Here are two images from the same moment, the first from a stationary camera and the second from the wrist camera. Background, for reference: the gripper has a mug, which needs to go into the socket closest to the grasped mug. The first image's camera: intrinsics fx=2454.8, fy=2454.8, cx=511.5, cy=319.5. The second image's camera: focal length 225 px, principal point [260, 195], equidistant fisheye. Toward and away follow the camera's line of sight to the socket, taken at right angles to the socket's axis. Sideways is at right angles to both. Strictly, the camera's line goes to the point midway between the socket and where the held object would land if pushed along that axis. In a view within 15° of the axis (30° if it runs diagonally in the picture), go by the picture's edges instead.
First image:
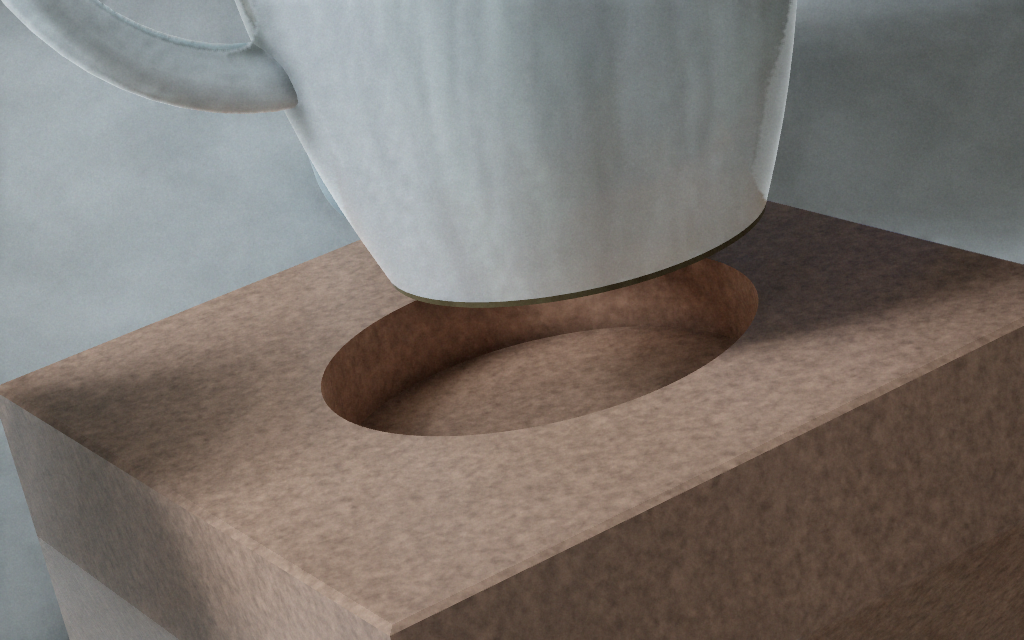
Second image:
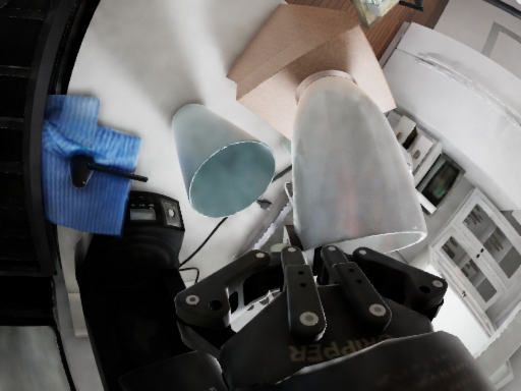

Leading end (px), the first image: [577, 236]
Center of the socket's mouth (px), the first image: [538, 337]
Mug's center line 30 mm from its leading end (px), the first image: [538, 56]
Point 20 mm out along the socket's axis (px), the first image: [512, 222]
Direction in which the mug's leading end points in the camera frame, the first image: [0.21, 0.92, 0.33]
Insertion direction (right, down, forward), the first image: [0.21, 0.91, 0.35]
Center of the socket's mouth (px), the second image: [327, 96]
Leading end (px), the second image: [330, 99]
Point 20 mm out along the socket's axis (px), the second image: [331, 109]
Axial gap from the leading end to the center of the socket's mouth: 14.9 mm
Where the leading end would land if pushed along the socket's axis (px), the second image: [326, 90]
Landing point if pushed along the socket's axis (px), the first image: [595, 322]
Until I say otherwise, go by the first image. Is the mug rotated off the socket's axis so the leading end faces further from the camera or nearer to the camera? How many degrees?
Nearer, 1°
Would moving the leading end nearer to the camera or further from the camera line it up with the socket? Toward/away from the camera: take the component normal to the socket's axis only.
Nearer
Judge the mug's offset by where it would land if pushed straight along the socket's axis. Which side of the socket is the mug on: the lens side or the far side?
the far side
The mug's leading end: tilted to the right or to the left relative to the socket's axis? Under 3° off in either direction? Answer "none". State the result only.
none
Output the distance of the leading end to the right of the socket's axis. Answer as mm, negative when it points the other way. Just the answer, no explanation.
9.6
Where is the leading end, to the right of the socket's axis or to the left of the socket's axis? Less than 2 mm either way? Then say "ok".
Right
